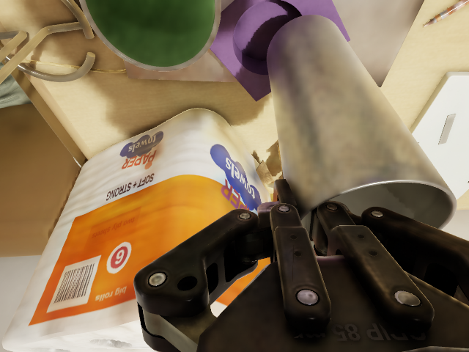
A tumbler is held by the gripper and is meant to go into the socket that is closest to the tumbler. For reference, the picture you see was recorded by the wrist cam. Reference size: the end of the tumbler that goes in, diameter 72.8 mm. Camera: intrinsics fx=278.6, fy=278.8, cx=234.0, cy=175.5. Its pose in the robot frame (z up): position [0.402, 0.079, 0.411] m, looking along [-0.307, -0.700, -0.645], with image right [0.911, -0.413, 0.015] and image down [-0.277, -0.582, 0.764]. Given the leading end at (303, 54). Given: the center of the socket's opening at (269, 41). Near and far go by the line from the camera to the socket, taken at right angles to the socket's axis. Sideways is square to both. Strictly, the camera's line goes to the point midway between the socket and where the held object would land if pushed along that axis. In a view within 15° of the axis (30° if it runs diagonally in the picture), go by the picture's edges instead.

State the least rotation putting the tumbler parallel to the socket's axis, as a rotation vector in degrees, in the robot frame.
[0, 0, 0]
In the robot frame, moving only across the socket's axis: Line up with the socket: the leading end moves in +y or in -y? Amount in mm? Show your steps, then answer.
Move right ≈ -27.7 mm, along [1.00, -0.02, 0.00]
Move away from the camera ≈ -13.7 mm, along [-0.02, -1.00, 0.00]
y: -27.7 × -0.02 + -13.7 × -1.0 = 14.3 mm
Answer: 14.3 mm +y
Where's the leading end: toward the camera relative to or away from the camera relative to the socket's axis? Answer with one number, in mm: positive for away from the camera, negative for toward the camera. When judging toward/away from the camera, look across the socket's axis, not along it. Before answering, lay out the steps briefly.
Leading end at (303, 54), socket at (269, 41)
Gap along the axis ≈ 25.0 mm
Pushed straight in, it lands at (299, 42)
Its miss has a component of 13.0 px away from the camera
Scale that way ≈ 0.94 px/mm
Offset = 13.0 / 0.94 = 13.8 mm
Answer: 13.8
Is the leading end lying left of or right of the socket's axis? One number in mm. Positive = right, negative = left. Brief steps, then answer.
Leading end at (303, 54), socket at (269, 41)
Gap along the axis ≈ 25.0 mm
Pushed straight in, it lands at (299, 42)
Its miss has a component of 28.5 px right
Scale that way ≈ 1.03 px/mm
Offset = 28.5 / 1.03 = 27.7 mm
Answer: 27.7
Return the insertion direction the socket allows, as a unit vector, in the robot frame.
[0.00, 0.00, -1.00]
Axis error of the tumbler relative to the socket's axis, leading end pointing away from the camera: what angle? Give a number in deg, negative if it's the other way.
0
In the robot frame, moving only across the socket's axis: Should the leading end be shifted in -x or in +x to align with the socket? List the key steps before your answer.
Move right ≈ -27.7 mm, along [1.00, -0.02, 0.00]
Move away from the camera ≈ -13.7 mm, along [-0.02, -1.00, 0.00]
x: -27.7 × 1.0 + -13.7 × -0.02 = -27.4 mm
Answer: -x
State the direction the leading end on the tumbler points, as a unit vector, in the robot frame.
[0.00, -0.01, -1.00]
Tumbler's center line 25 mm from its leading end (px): (308, 67)
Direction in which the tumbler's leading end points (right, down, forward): [-0.02, -0.76, 0.65]
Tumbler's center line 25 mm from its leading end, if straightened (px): (308, 67)
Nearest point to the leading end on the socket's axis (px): (271, 52)
